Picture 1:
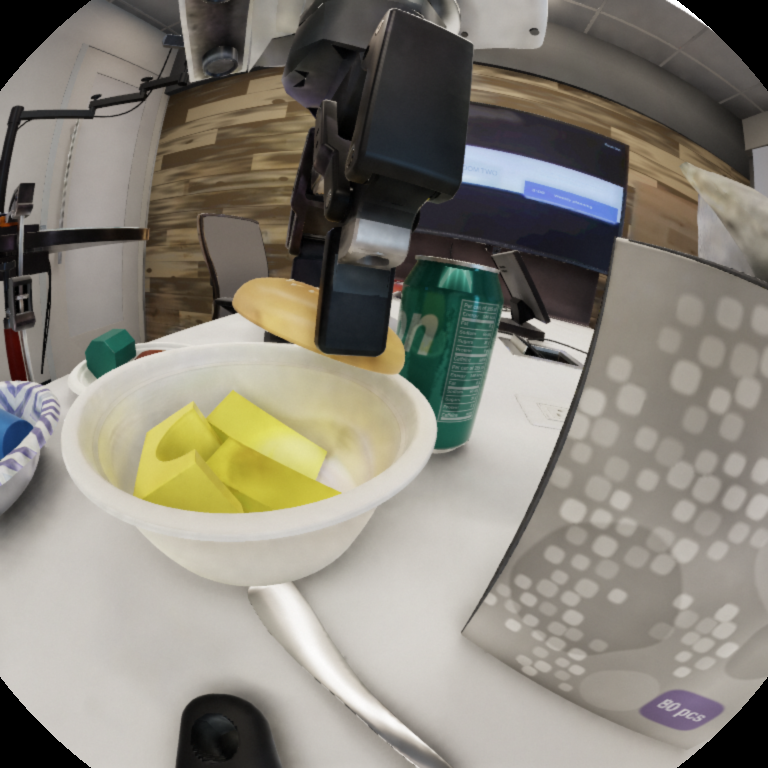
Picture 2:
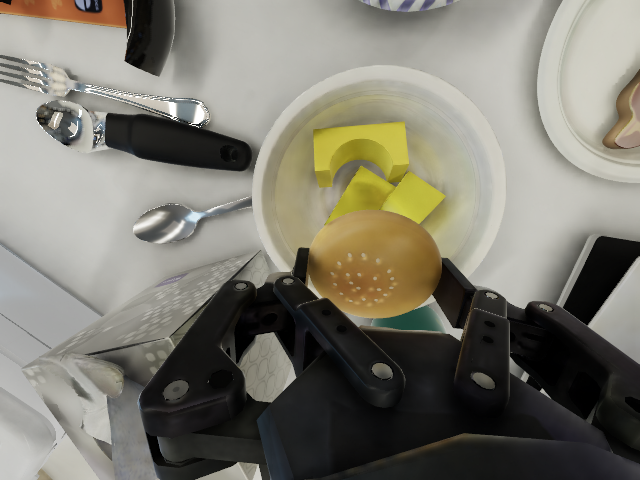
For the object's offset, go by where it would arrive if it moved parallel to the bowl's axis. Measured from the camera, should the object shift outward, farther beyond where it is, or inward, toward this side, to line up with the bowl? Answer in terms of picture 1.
Inward

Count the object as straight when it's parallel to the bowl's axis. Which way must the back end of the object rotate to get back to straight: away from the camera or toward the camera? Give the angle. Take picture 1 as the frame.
Toward the camera, 3.7°

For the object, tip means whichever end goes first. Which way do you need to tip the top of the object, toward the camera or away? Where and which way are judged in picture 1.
toward

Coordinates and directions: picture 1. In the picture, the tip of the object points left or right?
left

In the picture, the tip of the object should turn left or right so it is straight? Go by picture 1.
right

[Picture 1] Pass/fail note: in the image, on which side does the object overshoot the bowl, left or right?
Right

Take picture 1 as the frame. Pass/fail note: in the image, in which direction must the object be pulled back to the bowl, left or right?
Left
